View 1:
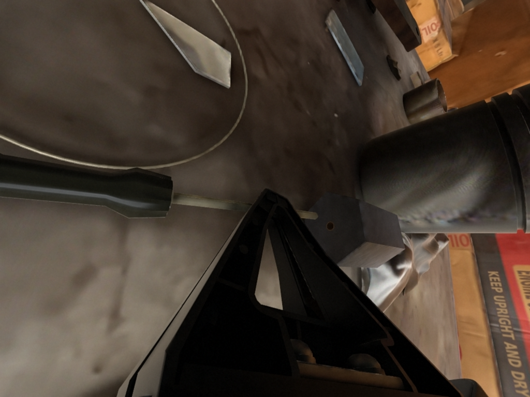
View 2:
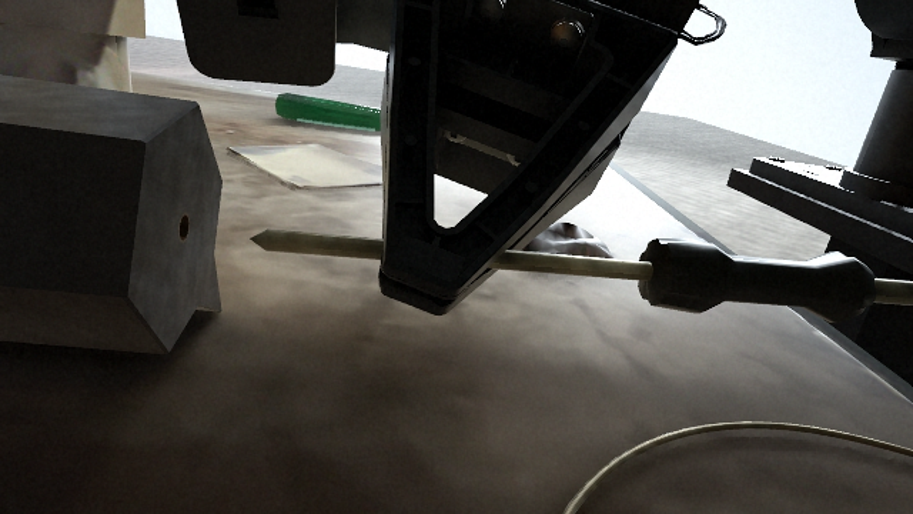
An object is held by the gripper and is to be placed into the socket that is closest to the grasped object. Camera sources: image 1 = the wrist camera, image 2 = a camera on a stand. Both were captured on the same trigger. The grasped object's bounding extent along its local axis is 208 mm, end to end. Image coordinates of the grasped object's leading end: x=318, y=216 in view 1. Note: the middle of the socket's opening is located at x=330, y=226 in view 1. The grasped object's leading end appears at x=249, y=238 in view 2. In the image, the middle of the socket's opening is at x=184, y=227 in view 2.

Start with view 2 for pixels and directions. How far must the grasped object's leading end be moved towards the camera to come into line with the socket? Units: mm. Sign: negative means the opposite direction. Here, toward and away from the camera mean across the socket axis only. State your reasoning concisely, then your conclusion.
View 2: leading end at x=249, y=238, socket at x=184, y=227
View 1: leading end at x=318, y=216, socket at x=330, y=226
Let g be the gap along the axis, d the offset away from view 2's camera, and s the offset downward in view 2
s ≈ 0.7 mm
In view 2 it looks 10.6 mm out along the axis: 0.95 g + 0.32 d = 10.6
In view 1 it looks -3.9 mm across the axis (down is positive): 0.99 d - 0.14 s = -3.9
Solving: g = 12.5 mm, d = -3.8 mm
Answer: -3.8

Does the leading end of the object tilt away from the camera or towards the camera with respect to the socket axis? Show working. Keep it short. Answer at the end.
If it were straight, the object would be seen about 77° from end-on
It's seen about 81° from end-on
Its back end leans 81 - 77 = 4° away from the camera, so its leading end points towards the camera
Answer: Towards

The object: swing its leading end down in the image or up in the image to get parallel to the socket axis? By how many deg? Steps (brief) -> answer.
Leading end at x=249, y=238
50 mm back along its center line: x=515, y=260
If it were straight, that would be at x=520, y=268
The difference has a component of 7.0 px up in the image
At about 5.18 px/mm, that's 7.0 / 5.18 = 1.4 mm
Its back end leans asin(1.4 / 50) = 2° that way, so its leading end points down in the image
Answer: Up, 2°
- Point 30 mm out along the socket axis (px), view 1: x=295, y=218
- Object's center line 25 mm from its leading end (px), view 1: x=286, y=212
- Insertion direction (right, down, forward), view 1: [0.79, 0.22, 0.57]
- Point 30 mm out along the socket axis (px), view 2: x=349, y=245
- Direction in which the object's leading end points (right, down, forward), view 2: [-0.98, -0.08, -0.20]
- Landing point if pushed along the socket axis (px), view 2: x=176, y=230
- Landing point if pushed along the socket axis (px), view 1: x=331, y=219
